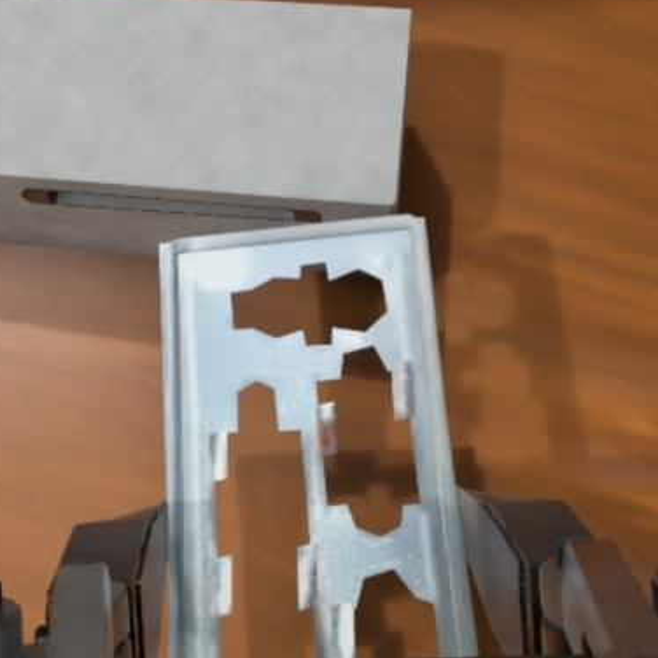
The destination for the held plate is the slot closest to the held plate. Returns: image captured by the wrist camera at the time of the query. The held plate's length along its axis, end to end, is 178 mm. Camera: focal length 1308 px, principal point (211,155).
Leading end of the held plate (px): (290,224)
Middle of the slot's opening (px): (168,205)
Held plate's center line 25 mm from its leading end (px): (299,349)
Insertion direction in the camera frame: [0.14, -0.89, 0.44]
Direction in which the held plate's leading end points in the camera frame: [-0.04, -0.88, 0.48]
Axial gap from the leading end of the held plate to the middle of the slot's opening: 10.6 mm
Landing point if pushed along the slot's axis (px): (296,174)
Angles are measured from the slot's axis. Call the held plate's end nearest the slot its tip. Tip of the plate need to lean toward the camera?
Yes
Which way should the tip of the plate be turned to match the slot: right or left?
Right
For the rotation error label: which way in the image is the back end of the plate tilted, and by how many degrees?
Right, 10°
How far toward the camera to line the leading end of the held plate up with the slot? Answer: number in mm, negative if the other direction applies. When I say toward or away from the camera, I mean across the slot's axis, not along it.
-23.2
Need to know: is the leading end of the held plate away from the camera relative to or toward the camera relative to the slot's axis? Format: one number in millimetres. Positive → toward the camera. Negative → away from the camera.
23.2
